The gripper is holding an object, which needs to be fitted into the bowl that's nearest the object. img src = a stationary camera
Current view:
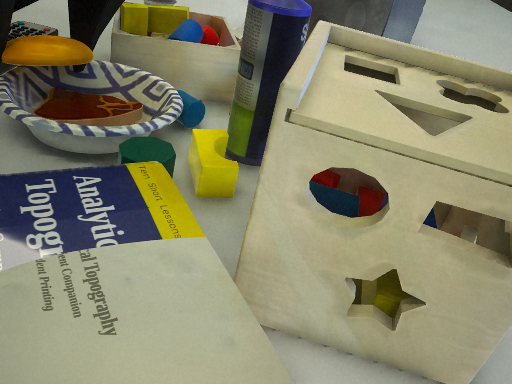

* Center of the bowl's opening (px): [93, 89]
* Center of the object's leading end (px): [47, 62]
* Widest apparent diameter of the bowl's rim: 167 px
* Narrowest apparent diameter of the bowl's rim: 64 px
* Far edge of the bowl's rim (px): [90, 61]
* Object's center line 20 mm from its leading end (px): [44, 37]
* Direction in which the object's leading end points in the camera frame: [-0.04, 0.94, 0.35]
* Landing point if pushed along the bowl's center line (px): [47, 75]

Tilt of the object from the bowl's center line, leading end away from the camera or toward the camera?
Toward

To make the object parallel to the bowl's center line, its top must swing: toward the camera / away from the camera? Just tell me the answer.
Toward

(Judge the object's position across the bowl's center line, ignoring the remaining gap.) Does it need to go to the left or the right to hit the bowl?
right

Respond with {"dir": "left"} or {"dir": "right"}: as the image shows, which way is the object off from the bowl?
{"dir": "left"}

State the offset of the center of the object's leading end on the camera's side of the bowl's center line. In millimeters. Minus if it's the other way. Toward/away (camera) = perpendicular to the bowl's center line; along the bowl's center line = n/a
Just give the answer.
-24.3

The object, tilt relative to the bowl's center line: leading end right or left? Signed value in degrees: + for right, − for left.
+4

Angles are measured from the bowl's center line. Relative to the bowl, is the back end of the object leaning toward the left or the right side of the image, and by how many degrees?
Toward the left side, 4 degrees
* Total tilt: 15°
